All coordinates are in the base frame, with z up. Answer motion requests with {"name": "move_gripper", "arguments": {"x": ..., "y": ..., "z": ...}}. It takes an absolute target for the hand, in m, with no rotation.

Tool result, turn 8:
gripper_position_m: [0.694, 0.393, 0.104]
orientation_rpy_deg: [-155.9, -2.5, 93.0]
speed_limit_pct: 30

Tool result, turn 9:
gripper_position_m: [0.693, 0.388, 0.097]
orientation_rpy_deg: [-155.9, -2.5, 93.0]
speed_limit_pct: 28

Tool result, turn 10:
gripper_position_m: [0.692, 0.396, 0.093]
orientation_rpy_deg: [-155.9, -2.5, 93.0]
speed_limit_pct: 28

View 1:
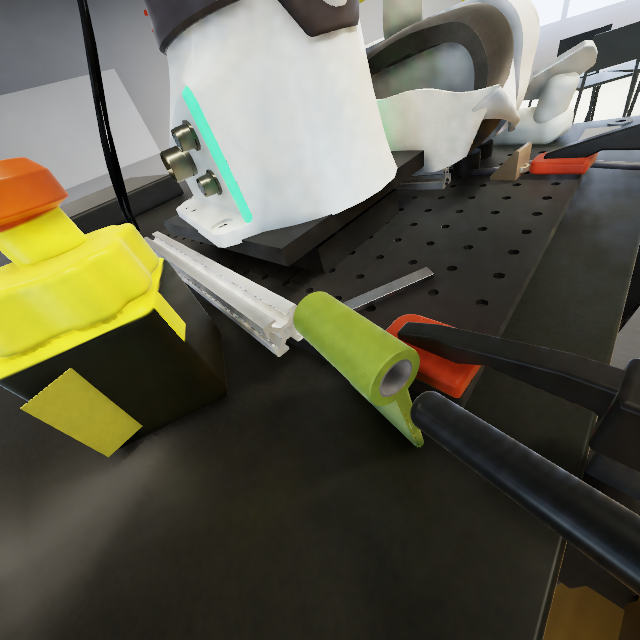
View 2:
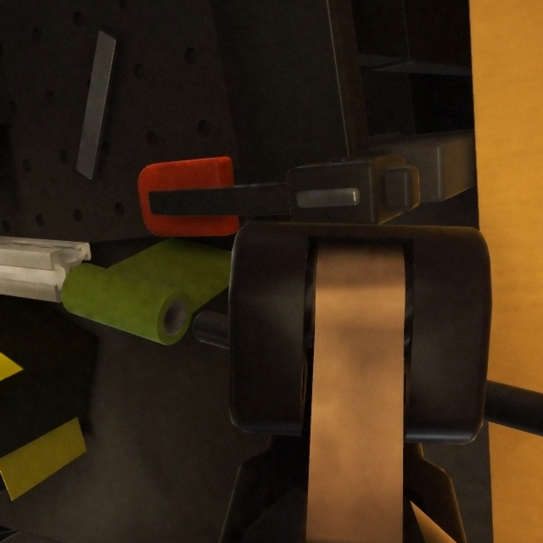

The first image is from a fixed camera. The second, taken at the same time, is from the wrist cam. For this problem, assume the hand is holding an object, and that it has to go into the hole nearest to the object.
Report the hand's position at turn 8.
[0.694, 0.393, 0.104]
